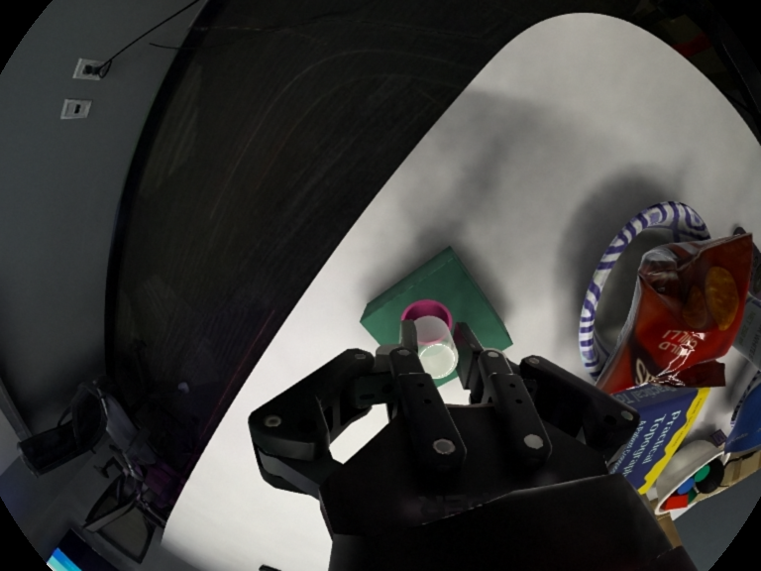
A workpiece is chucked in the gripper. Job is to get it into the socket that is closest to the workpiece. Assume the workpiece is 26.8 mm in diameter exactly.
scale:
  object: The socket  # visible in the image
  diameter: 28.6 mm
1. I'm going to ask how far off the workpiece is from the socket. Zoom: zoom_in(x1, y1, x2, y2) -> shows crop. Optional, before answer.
zoom_in(350, 290, 460, 400)
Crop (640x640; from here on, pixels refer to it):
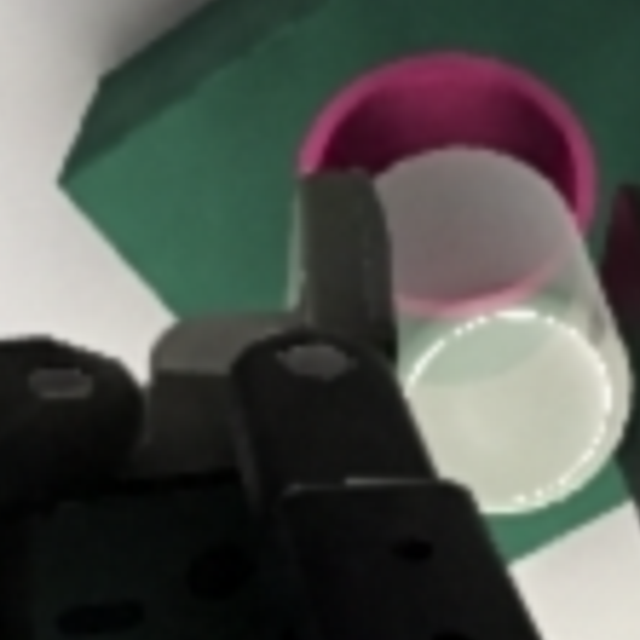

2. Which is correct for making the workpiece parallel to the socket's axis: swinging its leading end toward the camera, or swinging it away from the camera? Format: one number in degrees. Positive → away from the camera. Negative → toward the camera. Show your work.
If it were straight, the workpiece would be seen about 31° from end-on
It's seen about 21° from end-on
Its rear end leans 31 - 21 = 10° toward the camera, so its leading end points away from the camera
Final answer: -10

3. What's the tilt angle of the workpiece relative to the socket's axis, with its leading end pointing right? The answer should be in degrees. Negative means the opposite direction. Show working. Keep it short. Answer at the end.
Leading end at (455, 268)
30 mm back along its center line: (500, 382)
If it were straight, that would be at (454, 437)
The difference has a component of 44.5 px right
At about 11.13 px/mm, that's 44.5 / 11.13 = 4.0 mm
Its rear end leans asin(4.0 / 30) = 8° that way, so its leading end points left
Final answer: -8

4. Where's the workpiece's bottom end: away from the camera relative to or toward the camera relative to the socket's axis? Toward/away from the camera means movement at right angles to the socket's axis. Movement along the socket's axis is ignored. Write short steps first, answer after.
Leading end at (455, 268), socket at (446, 191)
Gap along the axis ≈ 9.6 mm
Pushed straight in, it lands at (455, 224)
Its miss has a component of 33.2 px away from the camera
Scale that way ≈ 8.0 px/mm
Offset = 33.2 / 8.0 = 4.2 mm
Final answer: away

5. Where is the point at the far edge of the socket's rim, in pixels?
(446, 302)

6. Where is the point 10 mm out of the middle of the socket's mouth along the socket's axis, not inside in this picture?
(446, 236)

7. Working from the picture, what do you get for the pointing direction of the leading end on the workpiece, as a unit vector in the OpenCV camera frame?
[0.02, -0.18, 0.98]
